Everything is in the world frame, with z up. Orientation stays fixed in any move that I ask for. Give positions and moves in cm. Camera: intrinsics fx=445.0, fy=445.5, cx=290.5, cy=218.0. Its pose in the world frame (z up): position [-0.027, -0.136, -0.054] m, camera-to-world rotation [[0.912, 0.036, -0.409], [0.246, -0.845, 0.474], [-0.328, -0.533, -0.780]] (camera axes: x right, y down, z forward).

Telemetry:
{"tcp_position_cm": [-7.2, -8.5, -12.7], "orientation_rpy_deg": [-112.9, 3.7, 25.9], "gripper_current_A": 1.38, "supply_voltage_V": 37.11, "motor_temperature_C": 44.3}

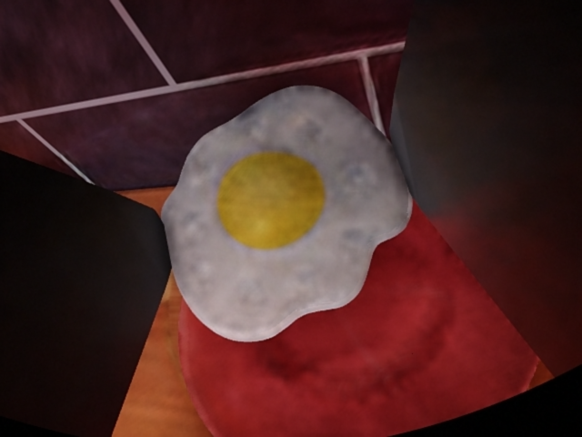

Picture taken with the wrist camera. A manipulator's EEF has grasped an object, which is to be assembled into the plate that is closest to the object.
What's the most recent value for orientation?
[-112.9, 3.7, 25.9]

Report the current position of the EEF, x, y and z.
[-7.2, -8.5, -12.7]
